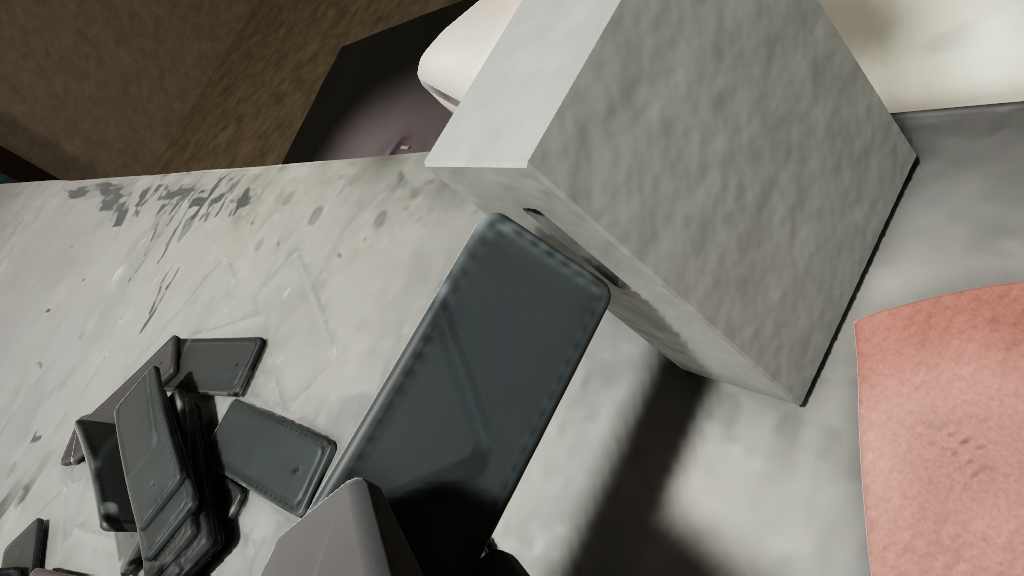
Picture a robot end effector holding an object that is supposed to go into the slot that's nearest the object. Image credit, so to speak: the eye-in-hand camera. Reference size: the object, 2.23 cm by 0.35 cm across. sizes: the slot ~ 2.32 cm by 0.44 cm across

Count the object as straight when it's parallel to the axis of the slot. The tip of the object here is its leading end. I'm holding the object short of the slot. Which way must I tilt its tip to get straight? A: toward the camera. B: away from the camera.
A

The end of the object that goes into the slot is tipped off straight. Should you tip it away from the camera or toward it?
toward

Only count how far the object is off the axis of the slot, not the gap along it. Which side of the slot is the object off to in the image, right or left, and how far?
Left, 3.7 mm

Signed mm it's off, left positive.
3.7 mm

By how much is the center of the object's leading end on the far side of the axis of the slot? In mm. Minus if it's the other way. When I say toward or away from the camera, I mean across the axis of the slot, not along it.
-4.3

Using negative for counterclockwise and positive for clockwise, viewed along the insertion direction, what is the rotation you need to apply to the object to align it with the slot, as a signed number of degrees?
+21°

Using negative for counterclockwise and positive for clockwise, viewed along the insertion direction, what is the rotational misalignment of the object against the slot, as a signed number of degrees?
-21°

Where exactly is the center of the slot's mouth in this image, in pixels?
[580, 251]

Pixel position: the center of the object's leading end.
[552, 248]

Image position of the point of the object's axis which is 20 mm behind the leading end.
[485, 370]

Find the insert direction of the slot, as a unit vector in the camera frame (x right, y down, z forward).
[0.48, -0.86, 0.18]

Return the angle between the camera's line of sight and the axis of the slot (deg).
75

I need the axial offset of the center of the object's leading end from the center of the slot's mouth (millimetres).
2.8

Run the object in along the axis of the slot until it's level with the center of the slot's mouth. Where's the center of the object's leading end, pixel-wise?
[561, 232]

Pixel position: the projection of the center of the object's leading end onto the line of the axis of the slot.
[571, 267]

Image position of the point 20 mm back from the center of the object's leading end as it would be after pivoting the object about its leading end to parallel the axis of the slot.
[484, 371]
